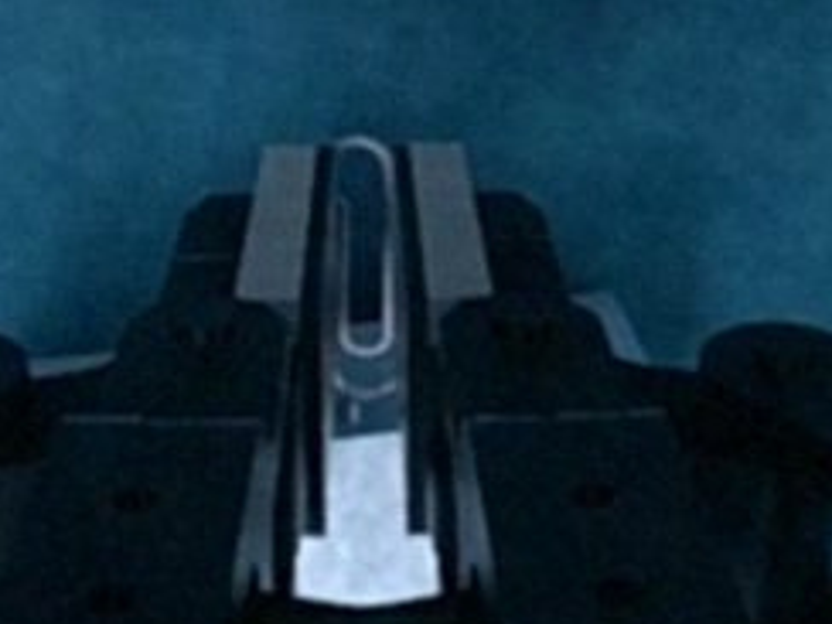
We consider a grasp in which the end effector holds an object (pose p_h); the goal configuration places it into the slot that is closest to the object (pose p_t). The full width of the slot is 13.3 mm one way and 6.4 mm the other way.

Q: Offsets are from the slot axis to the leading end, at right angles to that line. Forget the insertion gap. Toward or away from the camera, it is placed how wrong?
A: Too much toward the camera
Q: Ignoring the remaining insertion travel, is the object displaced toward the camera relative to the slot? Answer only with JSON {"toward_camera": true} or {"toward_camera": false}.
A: {"toward_camera": true}
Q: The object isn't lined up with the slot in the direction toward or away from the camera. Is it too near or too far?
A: Too near
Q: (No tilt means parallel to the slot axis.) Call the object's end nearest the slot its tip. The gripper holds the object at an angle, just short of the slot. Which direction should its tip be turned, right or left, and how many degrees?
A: Right, 6 degrees
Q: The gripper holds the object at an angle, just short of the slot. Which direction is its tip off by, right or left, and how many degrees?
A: Left, 6 degrees
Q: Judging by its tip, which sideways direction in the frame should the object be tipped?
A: Right
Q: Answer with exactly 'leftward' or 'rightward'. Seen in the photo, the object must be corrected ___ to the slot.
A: leftward
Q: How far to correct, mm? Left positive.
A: 8 mm
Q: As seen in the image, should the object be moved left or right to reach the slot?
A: Left
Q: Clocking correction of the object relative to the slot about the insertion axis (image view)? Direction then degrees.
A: CCW 10 deg
